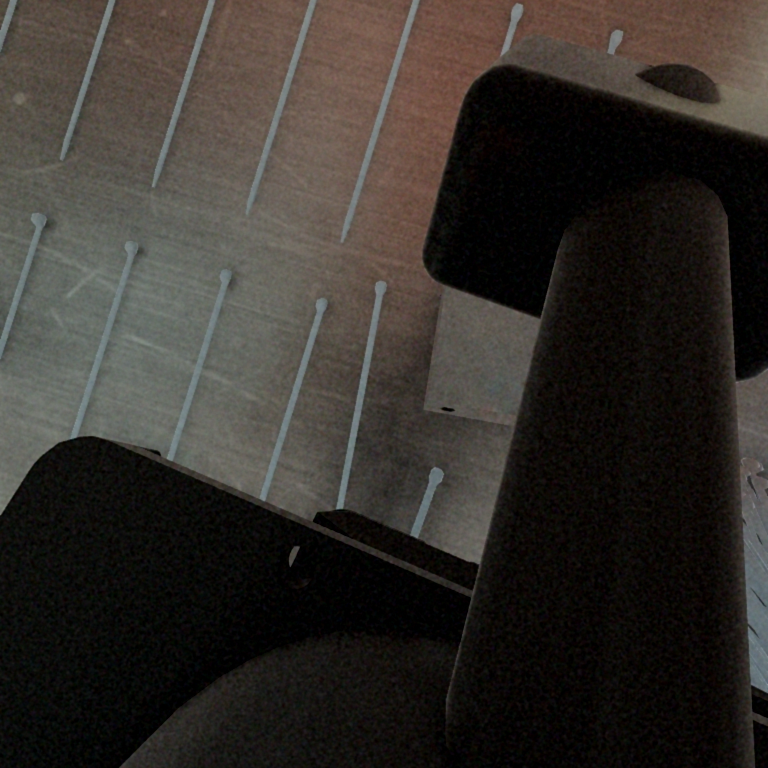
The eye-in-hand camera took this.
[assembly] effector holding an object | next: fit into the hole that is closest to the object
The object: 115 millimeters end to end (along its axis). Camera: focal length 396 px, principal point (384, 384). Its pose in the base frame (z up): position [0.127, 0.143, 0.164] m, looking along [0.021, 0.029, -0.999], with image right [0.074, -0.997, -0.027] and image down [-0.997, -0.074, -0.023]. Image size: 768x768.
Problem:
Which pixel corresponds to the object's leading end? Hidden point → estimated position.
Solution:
(438, 468)

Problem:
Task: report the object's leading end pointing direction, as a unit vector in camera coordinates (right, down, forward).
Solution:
[0.37, -0.91, 0.21]

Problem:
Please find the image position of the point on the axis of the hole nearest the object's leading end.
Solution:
(439, 466)

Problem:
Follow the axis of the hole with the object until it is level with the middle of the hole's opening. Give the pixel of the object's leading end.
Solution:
(446, 413)

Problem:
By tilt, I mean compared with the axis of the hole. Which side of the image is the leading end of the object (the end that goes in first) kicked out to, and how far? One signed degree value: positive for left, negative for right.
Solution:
-12°

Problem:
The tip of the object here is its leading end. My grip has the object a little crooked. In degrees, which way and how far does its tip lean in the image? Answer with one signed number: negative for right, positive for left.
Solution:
-12°

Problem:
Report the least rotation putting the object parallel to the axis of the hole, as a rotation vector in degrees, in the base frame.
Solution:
[4, 4, 11]

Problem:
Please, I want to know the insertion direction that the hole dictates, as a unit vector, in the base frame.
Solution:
[0.96, -0.10, -0.28]

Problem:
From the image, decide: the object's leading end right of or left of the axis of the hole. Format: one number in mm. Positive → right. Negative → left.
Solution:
-0.2

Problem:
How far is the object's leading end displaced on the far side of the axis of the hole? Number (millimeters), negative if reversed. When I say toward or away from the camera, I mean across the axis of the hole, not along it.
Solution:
5.9

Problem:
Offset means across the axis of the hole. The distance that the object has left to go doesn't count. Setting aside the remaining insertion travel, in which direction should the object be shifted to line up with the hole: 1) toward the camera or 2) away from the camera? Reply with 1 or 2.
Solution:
1
